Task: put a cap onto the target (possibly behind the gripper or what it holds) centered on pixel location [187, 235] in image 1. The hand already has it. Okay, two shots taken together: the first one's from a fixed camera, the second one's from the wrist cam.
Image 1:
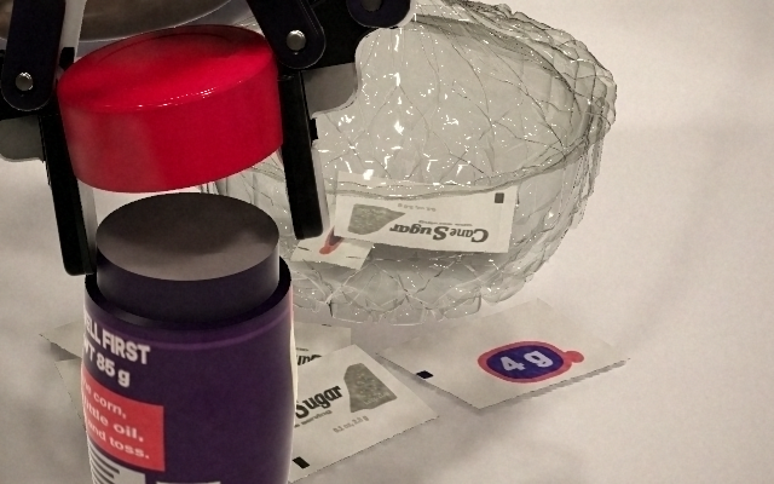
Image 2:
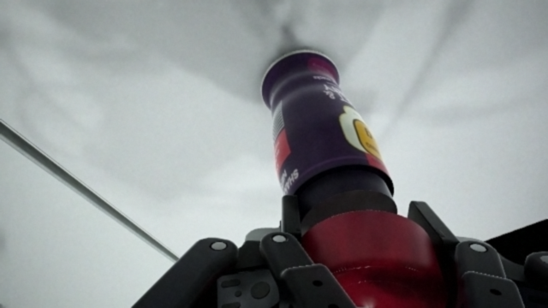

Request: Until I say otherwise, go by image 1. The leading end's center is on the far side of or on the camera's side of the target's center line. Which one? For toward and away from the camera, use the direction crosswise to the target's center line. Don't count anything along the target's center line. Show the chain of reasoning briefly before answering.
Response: Image 1: leading end at (181, 147), target at (187, 235)
Image 2: leading end at (361, 257), target at (348, 223)
Let g be the gap along the axis, d the offset away from image 1's camera, and s the offset to the right in image 1
s ≈ -1.1 mm
In image 1 it looks 20.1 mm out along the axis: 0.88 g + 0.48 d = 20.1
In image 2 it looks 13.0 mm out along the axis: 0.83 g - 0.54 d + 0.16 s = 13.0
Solving: g = 19.7 mm, d = 5.8 mm
So: Far side
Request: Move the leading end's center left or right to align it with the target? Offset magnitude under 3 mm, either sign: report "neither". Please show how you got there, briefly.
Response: Leading end at (181, 147), target at (187, 235)
Gap along the axis ≈ 19.7 mm
Pushed straight on, it lands at (182, 223)
Its miss has a component of 5.0 px left
Scale that way ≈ 4.35 px/mm
Offset = 5.0 / 4.35 = 1.1 mm
So: neither
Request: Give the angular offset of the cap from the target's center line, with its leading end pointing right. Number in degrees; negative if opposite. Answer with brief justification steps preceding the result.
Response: Leading end at (181, 147)
20 mm back along its center line: (164, 66)
If it were straight, that would be at (179, 67)
The difference has a component of 15.7 px left
At about 4.46 px/mm, that's 15.7 / 4.46 = 3.5 mm
Its back end leans asin(3.5 / 20) = 10° that way, so its leading end points right
So: 10
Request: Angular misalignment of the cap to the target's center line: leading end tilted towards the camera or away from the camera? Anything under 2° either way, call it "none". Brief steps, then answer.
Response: If it were straight, the cap would be seen about 63° from end-on
It's seen about 69° from end-on
Its back end leans 69 - 63 = 6° away from the camera, so its leading end points towards the camera
So: Towards
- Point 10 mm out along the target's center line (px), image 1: (186, 196)
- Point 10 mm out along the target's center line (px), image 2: (355, 243)
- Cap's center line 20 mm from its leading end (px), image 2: (370, 306)
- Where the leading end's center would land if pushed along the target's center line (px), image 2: (347, 215)
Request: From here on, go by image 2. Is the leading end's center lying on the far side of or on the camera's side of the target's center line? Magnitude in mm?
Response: Camera's side, 5.9 mm
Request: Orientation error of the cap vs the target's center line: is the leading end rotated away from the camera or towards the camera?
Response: Away
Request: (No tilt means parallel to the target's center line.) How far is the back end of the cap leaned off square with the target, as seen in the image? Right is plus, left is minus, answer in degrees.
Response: -8°
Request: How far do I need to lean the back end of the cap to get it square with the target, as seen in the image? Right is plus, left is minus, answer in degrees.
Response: 8°
